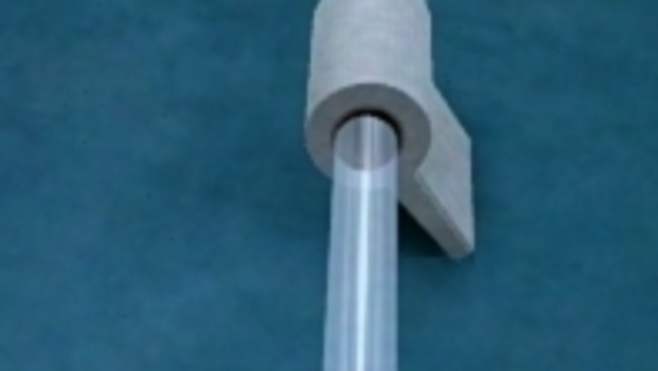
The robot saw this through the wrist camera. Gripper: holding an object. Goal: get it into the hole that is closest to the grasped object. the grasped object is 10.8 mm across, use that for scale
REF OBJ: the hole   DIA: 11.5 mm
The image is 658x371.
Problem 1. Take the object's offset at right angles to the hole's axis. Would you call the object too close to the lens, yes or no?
No
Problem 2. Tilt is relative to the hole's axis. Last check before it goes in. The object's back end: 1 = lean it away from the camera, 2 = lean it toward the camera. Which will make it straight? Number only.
1
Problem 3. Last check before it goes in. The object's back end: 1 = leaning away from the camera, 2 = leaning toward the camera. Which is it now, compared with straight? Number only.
2
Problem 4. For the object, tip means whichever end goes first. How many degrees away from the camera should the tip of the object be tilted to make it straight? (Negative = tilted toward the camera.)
-5°
